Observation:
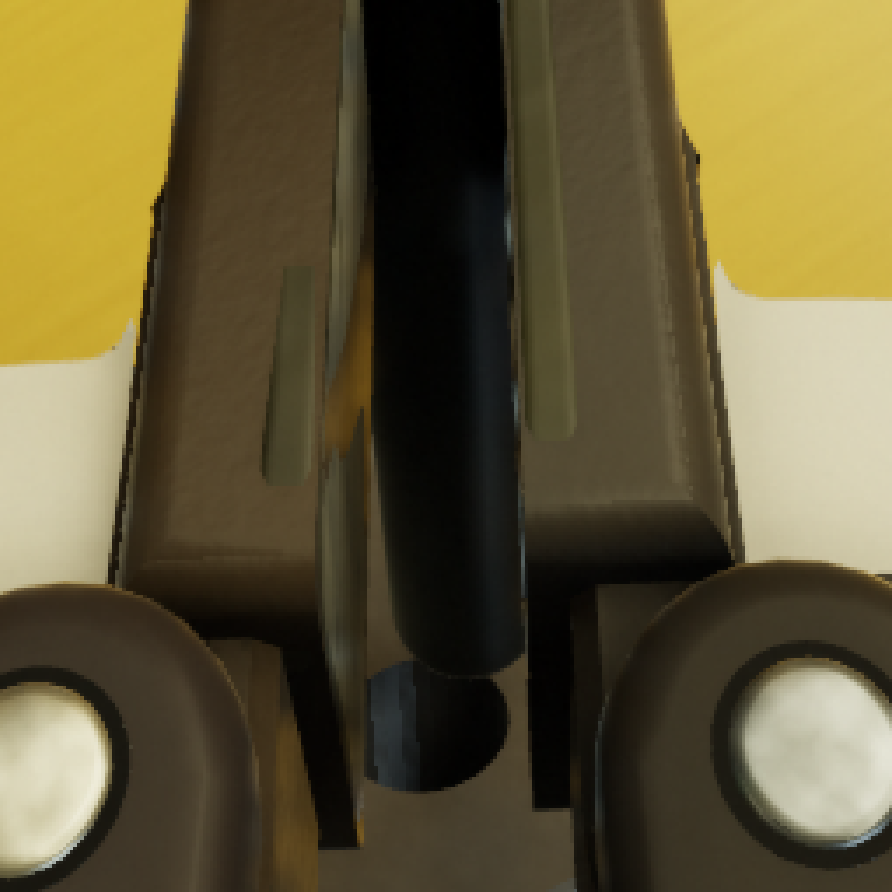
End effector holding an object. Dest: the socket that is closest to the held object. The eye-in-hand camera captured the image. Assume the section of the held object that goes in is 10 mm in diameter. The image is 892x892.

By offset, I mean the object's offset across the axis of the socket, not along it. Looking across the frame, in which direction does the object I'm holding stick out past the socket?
To the right.
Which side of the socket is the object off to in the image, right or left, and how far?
Right, 3.3 mm
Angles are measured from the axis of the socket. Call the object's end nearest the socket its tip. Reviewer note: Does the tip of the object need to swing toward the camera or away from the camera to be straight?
The tip needs to swing 20° toward the camera.
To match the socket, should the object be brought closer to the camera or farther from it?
Closer
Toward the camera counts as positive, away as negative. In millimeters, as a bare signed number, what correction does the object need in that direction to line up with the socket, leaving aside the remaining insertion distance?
1.6
